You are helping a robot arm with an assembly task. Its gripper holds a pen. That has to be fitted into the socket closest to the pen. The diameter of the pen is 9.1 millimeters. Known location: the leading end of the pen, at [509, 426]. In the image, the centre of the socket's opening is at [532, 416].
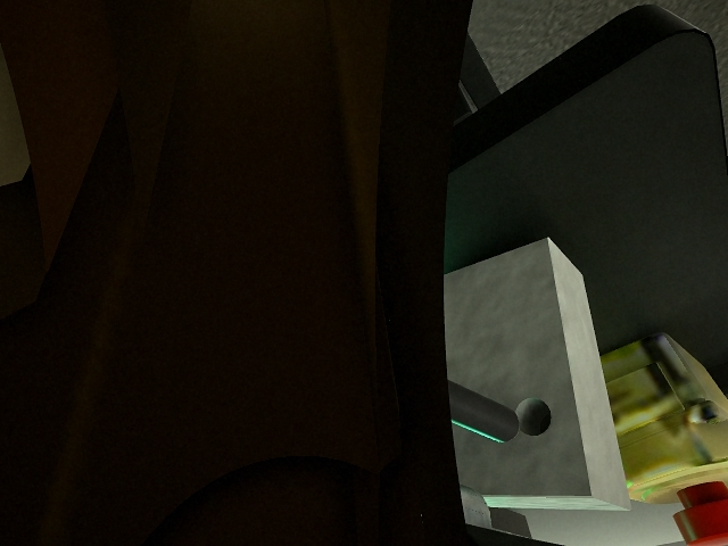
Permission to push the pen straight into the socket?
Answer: Not yet. Tilt the pen's rear end 13° toward the camera, pivoting on its leading end. Move the pen 5.4 mm up in the image and 2.8 mm away from the camera. Then push it straight in.

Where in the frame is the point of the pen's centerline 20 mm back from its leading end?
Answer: [455, 403]

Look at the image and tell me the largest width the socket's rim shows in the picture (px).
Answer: 38 px

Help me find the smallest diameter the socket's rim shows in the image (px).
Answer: 36 px

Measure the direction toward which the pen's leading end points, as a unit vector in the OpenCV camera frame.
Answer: [0.80, 0.43, 0.40]

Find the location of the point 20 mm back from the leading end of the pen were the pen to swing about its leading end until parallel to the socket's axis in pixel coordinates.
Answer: [468, 408]

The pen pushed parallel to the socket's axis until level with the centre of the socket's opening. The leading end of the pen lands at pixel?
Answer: [534, 438]

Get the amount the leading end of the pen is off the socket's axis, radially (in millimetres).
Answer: 6.1 mm
